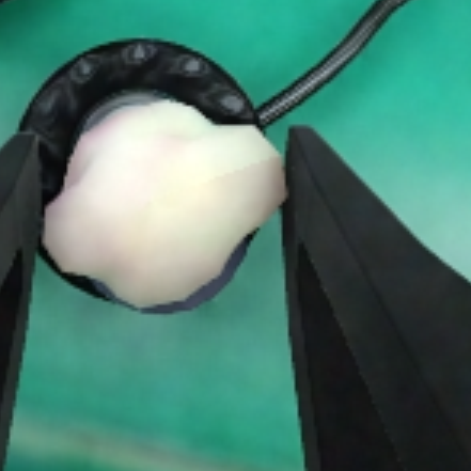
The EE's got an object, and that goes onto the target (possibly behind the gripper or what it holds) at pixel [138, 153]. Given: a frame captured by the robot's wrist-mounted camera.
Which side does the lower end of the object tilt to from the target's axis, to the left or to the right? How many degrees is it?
0°

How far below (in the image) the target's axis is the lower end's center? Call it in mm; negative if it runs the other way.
+9

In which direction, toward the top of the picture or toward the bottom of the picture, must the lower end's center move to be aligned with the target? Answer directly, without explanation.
up

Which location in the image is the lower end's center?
(159, 217)

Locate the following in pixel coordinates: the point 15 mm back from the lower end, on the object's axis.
(159, 207)

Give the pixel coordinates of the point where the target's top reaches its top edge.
(138, 89)

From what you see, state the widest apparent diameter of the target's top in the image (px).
133 px

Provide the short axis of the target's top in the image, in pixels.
128 px

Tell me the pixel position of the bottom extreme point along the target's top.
(138, 222)

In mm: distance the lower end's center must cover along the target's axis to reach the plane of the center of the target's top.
Can't tell exactly when looking along the axis: about 0 to 5 mm. A look from the side would help.

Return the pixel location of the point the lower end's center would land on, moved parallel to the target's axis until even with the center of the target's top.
(159, 217)

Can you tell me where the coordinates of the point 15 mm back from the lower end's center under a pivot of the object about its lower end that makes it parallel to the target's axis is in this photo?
(159, 208)

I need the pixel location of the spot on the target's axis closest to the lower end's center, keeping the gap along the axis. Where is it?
(138, 152)
